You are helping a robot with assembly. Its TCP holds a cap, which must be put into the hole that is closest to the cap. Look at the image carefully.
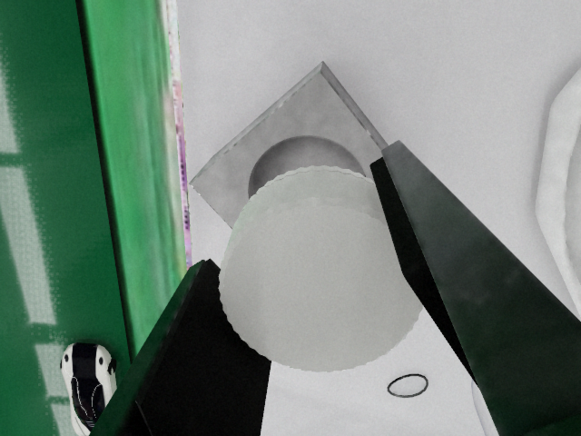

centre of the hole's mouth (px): (307, 194)
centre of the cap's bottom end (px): (320, 248)
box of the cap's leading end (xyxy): [234, 164, 409, 319]
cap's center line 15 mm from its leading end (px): (320, 285)
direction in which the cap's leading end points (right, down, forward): [0.06, -0.41, 0.91]
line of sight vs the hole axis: 21°
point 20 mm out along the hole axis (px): (304, 217)
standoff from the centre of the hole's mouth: 61.3 mm
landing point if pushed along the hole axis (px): (325, 165)
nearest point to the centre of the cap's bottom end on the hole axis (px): (293, 289)
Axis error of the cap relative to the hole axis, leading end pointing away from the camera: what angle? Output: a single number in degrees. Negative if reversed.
0
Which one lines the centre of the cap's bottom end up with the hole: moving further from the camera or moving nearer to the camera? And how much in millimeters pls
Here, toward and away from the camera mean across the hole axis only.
further, 11.4 mm
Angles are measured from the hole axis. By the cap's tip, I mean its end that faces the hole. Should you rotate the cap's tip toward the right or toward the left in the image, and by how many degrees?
Toward the right, 2°
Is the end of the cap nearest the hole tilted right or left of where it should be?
left
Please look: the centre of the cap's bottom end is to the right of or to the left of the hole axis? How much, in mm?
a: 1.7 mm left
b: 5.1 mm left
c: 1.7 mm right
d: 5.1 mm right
d
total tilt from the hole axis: 2°
